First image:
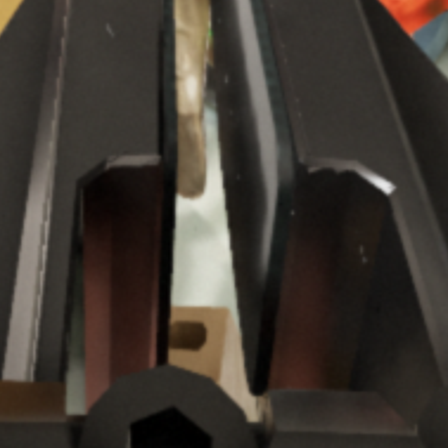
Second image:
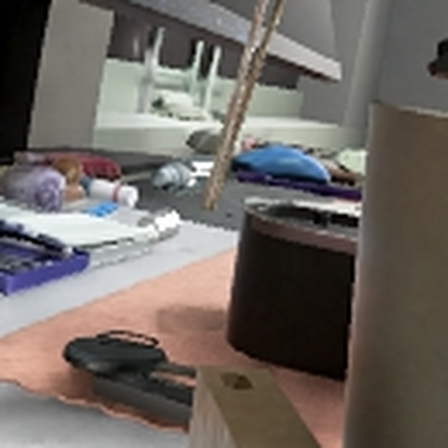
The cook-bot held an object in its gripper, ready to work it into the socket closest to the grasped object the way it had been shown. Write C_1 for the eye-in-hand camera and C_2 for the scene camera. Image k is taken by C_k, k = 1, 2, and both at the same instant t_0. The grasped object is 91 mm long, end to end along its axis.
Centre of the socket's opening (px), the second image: (235, 381)
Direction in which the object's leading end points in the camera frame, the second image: [-0.22, 0.95, -0.23]
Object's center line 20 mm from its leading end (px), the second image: (238, 105)
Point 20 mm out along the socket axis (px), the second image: (251, 272)
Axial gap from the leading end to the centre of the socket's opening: 28.6 mm
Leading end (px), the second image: (206, 210)
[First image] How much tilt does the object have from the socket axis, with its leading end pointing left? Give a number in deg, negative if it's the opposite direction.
9.2
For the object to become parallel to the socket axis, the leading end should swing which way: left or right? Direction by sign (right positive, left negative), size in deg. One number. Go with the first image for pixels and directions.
9.2
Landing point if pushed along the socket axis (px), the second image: (185, 363)
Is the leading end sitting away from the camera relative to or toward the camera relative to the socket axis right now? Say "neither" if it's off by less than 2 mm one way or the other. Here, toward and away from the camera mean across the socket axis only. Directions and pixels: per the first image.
Away
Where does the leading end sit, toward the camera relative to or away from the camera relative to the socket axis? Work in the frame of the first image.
Away
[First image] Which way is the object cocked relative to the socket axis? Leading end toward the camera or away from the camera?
Away
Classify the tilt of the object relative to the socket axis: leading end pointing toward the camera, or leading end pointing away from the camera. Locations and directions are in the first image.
Away
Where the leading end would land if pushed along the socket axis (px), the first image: (230, 295)
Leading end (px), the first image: (189, 194)
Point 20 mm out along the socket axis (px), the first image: (155, 266)
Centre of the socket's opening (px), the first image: (186, 335)
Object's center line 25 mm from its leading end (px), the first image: (188, 119)
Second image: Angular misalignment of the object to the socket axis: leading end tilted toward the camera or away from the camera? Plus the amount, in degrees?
19.1° toward
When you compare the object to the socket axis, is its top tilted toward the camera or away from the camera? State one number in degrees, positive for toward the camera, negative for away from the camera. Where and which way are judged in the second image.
-19.1
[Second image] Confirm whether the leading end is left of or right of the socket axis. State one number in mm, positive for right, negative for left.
-9.4
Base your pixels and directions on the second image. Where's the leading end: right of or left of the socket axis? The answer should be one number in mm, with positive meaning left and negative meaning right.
9.4
